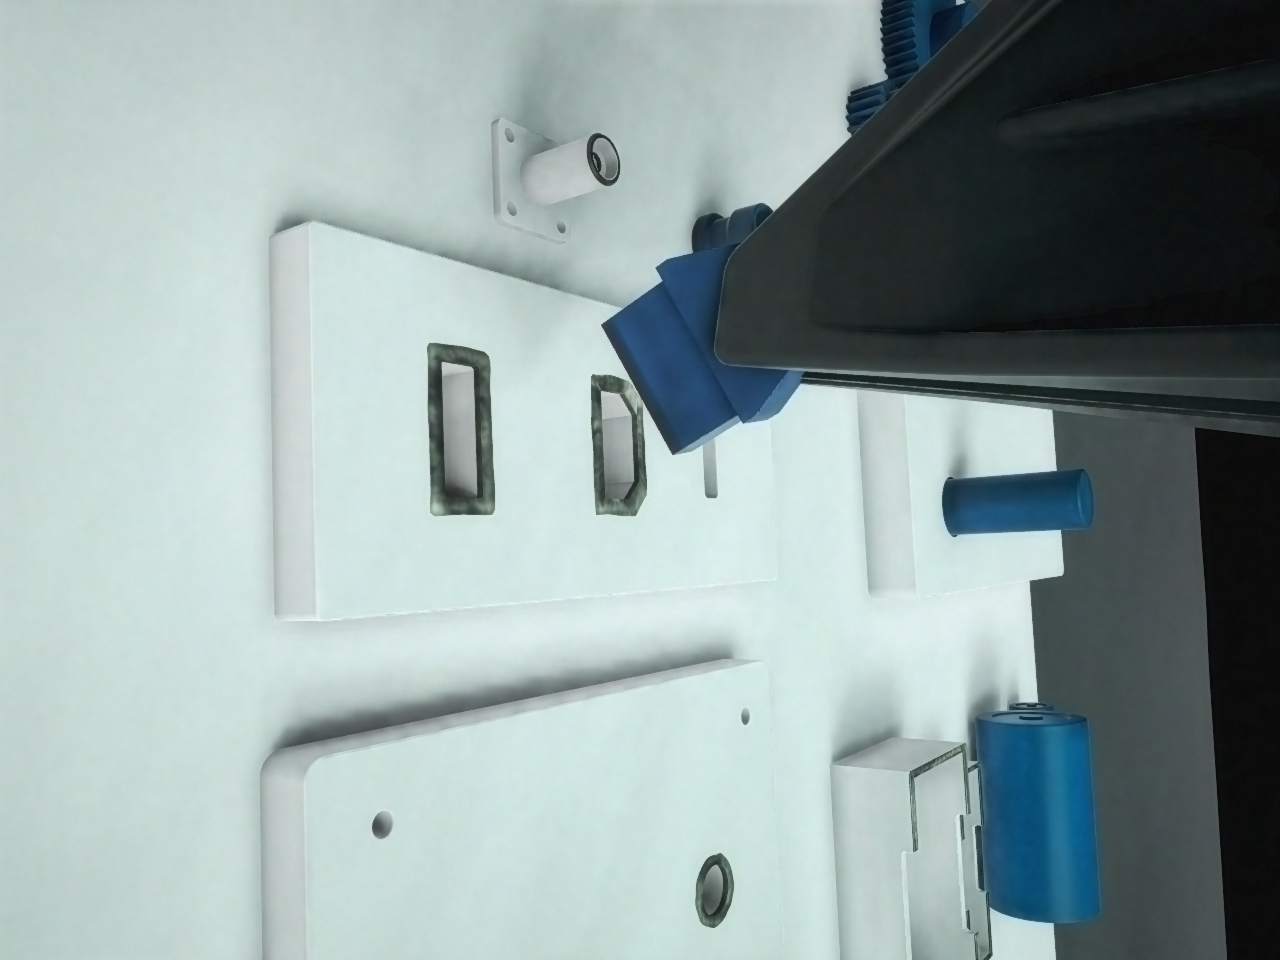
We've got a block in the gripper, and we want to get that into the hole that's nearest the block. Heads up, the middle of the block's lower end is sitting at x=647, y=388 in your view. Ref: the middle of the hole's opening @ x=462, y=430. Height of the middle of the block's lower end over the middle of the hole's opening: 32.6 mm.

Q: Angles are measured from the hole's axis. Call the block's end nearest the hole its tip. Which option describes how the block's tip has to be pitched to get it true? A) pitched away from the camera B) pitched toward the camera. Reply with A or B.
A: A
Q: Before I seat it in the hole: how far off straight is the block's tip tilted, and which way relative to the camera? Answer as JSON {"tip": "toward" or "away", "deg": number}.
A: {"tip": "toward", "deg": 11}
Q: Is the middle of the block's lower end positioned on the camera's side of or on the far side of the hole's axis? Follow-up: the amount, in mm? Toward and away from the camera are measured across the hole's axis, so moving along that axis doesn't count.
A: 0 mm
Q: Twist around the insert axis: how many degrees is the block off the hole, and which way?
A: 11°, counterclockwise
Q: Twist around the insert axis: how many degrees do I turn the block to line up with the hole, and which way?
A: 11°, clockwise
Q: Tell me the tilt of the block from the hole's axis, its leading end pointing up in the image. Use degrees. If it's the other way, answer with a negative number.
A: -23
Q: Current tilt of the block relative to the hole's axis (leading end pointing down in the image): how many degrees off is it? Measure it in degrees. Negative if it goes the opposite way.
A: +23
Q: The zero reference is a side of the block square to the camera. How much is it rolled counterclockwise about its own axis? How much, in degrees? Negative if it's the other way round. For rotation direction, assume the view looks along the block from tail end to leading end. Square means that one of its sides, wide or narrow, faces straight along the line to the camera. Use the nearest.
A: -12
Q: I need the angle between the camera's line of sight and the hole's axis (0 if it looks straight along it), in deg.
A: 45 degrees
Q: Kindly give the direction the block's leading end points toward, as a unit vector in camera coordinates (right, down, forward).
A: [-0.78, 0.48, 0.41]
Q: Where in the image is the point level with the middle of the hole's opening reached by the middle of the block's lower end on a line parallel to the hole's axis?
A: x=459, y=418
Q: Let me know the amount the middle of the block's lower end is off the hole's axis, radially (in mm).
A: 2 mm
